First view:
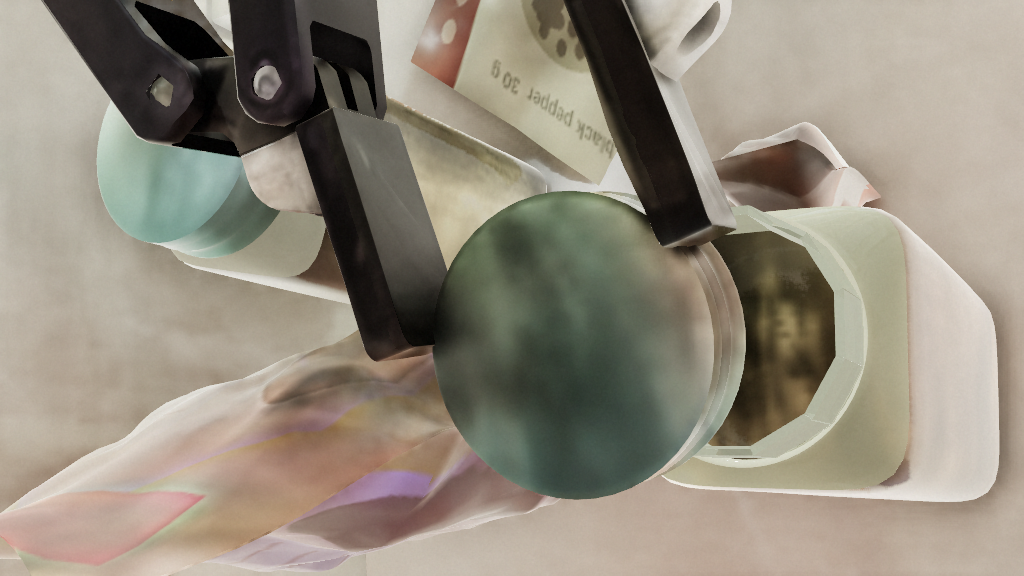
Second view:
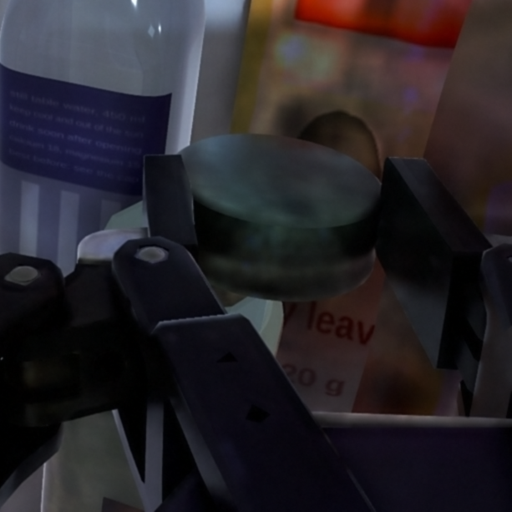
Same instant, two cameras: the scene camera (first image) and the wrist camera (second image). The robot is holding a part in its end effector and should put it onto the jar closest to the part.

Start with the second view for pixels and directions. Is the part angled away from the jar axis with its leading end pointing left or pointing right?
Right
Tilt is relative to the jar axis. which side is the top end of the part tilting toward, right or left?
left
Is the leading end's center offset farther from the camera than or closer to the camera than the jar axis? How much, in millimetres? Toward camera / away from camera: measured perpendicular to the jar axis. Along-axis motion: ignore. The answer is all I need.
0.5 mm closer
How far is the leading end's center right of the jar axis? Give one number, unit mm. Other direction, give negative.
16.0
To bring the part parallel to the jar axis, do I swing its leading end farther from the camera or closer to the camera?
Farther
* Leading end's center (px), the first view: (604, 338)
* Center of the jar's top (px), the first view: (718, 329)
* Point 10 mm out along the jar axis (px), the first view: (695, 321)
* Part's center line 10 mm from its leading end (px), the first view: (580, 341)
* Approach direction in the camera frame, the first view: [0.49, 0.16, 0.86]
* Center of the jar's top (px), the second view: (186, 250)
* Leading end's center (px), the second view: (264, 242)
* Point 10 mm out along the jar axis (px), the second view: (190, 214)
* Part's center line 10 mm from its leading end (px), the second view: (270, 199)
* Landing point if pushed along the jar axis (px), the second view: (259, 266)
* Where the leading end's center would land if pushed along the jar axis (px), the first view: (622, 343)
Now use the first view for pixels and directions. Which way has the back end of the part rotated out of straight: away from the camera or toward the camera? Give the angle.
Toward the camera, 7°
